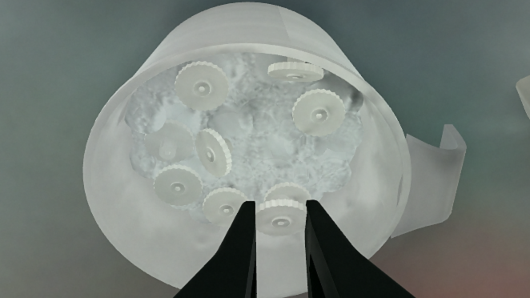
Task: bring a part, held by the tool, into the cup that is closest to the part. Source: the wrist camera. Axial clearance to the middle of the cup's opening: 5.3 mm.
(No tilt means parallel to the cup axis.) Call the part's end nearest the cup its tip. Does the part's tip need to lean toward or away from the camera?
It needs to lean away from the camera.
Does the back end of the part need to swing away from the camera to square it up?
No
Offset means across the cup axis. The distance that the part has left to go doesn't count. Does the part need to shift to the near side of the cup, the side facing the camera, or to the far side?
far
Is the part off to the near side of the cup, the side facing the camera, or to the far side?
near
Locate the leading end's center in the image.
(279, 199)
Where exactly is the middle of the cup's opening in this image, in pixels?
(247, 191)
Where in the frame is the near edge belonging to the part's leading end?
(279, 194)
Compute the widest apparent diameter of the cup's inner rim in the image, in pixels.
310
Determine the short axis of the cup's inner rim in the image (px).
241
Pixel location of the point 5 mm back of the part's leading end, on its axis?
(280, 215)
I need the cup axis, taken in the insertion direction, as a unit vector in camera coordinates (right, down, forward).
[0.00, -0.55, 0.83]
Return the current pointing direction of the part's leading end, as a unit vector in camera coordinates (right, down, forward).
[-0.01, -0.77, 0.64]
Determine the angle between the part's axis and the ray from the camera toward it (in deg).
57
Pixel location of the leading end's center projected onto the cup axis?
(247, 203)
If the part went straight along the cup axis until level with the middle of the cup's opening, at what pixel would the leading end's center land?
(279, 187)
